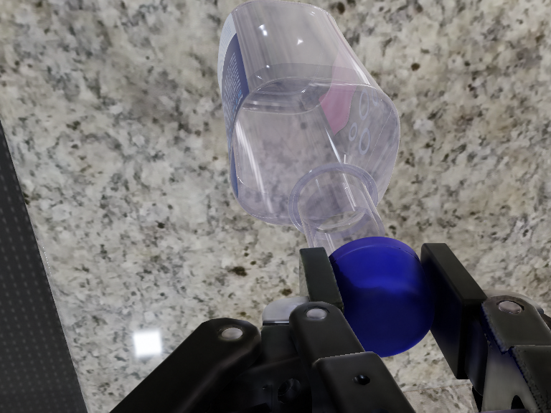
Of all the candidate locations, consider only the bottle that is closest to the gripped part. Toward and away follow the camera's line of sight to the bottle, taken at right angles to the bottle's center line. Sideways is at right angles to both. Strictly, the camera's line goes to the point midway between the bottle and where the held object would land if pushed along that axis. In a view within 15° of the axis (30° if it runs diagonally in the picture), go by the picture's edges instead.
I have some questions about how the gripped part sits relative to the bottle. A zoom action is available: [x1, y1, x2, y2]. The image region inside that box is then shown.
[260, 170, 440, 350]
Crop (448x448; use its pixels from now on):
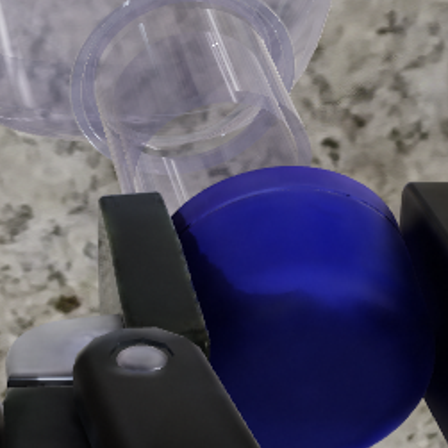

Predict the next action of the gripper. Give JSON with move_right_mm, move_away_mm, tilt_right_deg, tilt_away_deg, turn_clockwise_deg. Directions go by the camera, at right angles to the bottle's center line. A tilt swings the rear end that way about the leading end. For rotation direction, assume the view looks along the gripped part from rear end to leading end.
{"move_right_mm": -2.3, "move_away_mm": -0.4, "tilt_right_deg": 4, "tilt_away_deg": 1, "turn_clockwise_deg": 0}
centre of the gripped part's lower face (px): (273, 265)
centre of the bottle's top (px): (216, 171)
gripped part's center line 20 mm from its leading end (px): (307, 390)
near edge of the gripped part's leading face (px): (237, 172)
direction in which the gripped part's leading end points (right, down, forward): [-0.05, -0.57, 0.82]
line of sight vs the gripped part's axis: 43 deg
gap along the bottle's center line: 19.6 mm
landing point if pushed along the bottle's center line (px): (234, 167)
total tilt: 4 deg
